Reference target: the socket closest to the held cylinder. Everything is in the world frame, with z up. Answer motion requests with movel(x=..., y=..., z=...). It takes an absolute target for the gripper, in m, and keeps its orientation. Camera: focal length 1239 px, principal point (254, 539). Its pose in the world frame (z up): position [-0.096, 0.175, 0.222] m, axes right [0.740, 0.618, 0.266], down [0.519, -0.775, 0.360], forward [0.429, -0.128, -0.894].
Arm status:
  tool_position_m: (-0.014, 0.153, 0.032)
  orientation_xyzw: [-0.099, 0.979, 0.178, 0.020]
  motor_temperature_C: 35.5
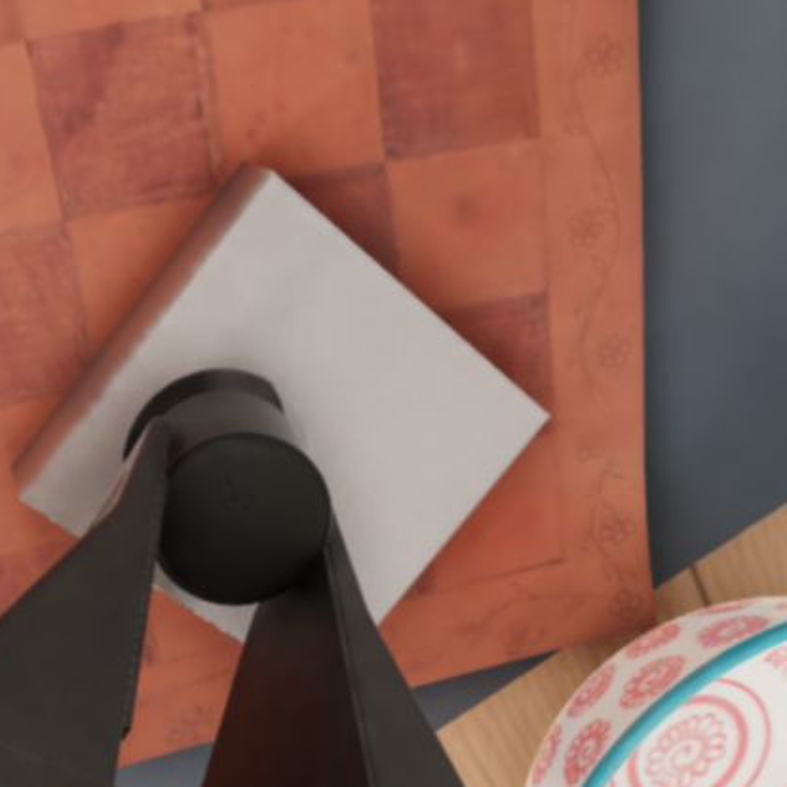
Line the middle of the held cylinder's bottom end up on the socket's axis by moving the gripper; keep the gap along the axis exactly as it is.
movel(x=-0.014, y=0.153, z=0.032)
